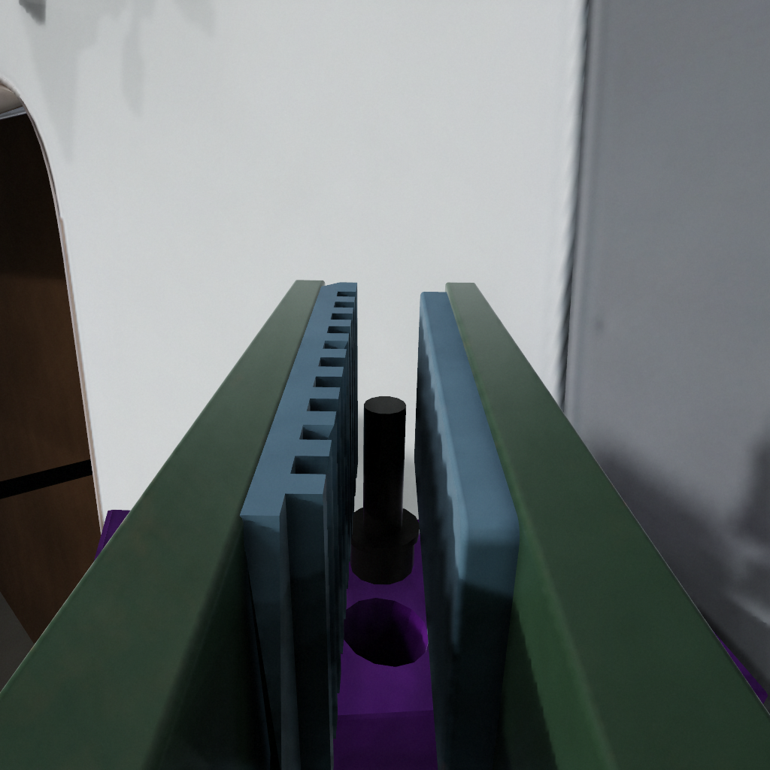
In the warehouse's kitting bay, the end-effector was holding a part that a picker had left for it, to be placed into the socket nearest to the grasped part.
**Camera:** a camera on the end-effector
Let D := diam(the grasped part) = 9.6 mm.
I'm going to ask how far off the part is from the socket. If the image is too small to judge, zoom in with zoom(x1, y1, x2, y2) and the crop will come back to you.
zoom(170, 350, 590, 770)
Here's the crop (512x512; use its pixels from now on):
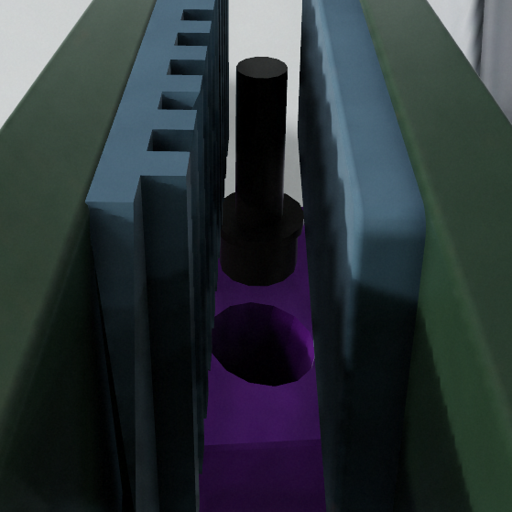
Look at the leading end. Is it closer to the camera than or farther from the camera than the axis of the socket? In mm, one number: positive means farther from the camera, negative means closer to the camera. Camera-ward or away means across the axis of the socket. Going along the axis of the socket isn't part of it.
-3
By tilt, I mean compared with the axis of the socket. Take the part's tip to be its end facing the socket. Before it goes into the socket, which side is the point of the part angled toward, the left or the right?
It's angled toward the right.
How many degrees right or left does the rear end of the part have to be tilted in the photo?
10° right.
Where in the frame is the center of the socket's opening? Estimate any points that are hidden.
[262, 341]
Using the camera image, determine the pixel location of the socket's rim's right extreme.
[315, 356]
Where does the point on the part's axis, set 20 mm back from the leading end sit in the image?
[261, 94]
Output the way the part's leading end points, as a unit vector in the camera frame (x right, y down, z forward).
[-0.02, 0.92, 0.40]
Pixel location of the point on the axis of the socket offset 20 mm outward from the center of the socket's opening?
[298, 202]
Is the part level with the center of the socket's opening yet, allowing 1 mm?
no
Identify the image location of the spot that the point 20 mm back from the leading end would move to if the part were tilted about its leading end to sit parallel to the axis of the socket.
[297, 98]
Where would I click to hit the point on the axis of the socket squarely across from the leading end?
[286, 248]
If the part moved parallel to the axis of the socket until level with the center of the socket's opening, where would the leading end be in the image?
[235, 355]
